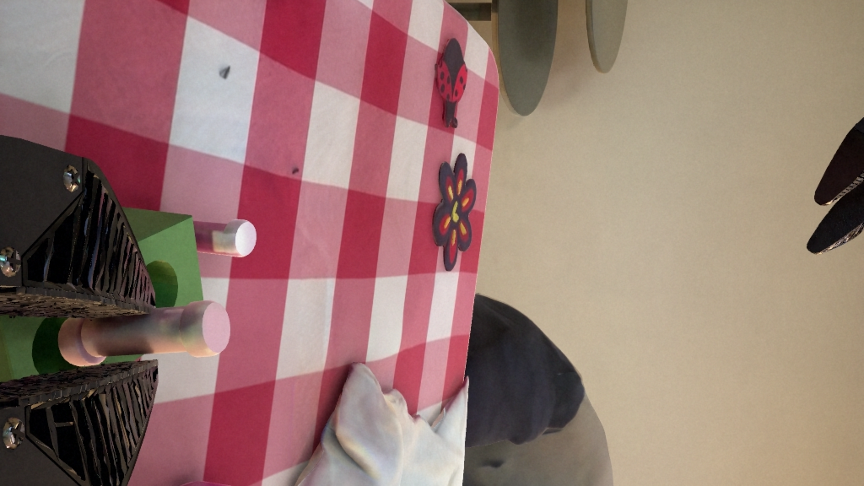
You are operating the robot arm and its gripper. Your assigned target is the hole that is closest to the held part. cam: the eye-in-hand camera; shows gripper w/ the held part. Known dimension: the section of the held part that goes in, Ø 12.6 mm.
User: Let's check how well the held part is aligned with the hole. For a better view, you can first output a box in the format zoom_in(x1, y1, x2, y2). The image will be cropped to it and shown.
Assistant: zoom_in(0, 166, 320, 486)
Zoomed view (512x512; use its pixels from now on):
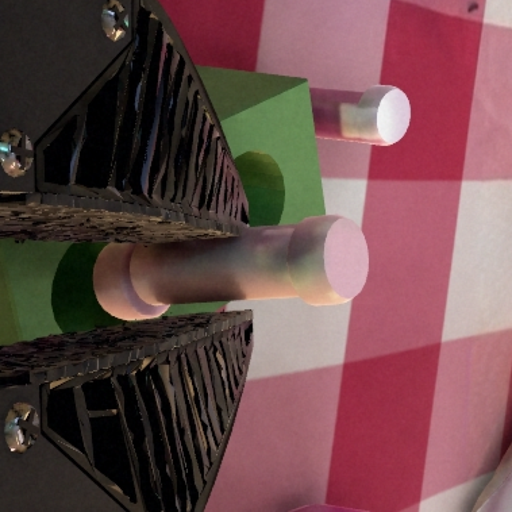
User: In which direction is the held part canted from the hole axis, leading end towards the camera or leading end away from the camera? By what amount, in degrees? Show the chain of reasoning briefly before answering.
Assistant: If it were straight, the held part would be seen about 46° from end-on
It's seen about 48° from end-on
Its back end leans 48 - 46 = 2° away from the camera, so its leading end points towards the camera
So: Towards, 2°
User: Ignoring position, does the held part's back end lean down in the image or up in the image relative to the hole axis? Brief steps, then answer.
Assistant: Leading end at (120, 278)
30 mm back along its center line: (291, 264)
If it were straight, that would be at (281, 311)
The difference has a component of 47.9 px up in the image
At about 7.18 px/mm, that's 47.9 / 7.18 = 6.7 mm
Its back end leans asin(6.7 / 30) = 13° that way, so its leading end points down in the image
So: Up
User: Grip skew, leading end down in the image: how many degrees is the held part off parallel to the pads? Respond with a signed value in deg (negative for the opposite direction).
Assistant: 0
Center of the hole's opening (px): (100, 285)
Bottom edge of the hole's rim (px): (82, 345)
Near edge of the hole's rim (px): (53, 275)
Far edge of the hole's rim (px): (143, 293)
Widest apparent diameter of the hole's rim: 122 px
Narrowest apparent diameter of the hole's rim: 89 px
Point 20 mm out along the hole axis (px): (204, 306)
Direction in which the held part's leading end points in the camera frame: [-0.95, 0.10, 0.31]
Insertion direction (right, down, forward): [-0.92, -0.11, 0.38]
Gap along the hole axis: 3.6 mm
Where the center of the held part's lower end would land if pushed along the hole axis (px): (102, 274)
